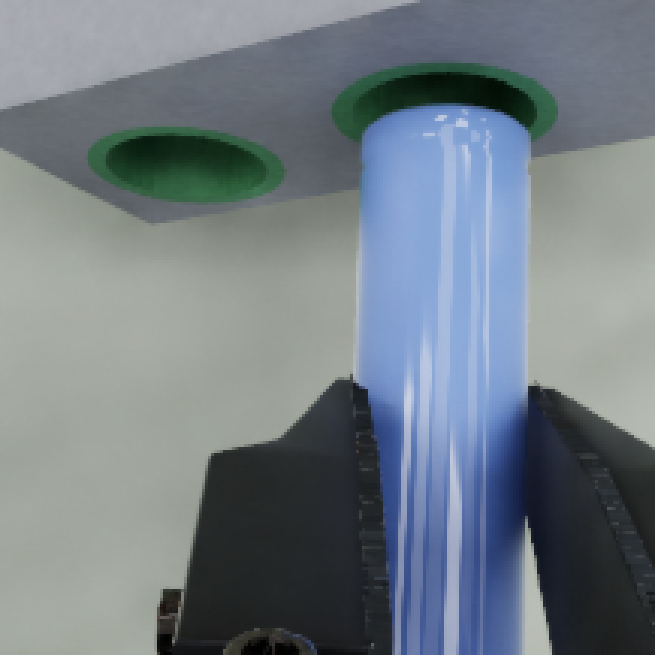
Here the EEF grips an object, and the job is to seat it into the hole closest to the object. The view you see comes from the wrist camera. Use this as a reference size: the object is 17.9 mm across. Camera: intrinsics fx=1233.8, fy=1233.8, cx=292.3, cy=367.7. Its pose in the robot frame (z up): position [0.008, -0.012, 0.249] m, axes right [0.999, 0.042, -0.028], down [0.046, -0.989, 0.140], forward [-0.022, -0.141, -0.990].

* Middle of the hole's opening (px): x=443, y=115
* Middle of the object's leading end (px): x=445, y=131
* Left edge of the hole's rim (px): x=351, y=115
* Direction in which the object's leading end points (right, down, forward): [0.04, -0.99, 0.16]
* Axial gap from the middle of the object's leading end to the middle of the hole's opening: 2.9 mm
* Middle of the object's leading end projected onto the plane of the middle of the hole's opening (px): x=446, y=105
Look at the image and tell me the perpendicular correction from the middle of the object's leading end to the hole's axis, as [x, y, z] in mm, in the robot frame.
[0.0, -0.9, -2.3]
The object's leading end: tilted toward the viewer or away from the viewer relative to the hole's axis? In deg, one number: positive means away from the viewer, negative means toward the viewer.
-4
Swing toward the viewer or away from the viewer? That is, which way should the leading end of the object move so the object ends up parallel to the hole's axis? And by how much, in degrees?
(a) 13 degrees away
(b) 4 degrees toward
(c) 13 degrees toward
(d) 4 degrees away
d
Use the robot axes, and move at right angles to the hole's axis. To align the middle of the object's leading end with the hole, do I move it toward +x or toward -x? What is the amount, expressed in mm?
0.0 mm
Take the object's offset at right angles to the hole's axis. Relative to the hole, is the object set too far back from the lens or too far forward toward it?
Too far forward toward the lens, 2.4 mm.
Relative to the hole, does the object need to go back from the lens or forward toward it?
Back from the lens, 2.4 mm.
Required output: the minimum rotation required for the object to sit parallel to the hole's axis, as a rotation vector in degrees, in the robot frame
[-4, 0, 0]
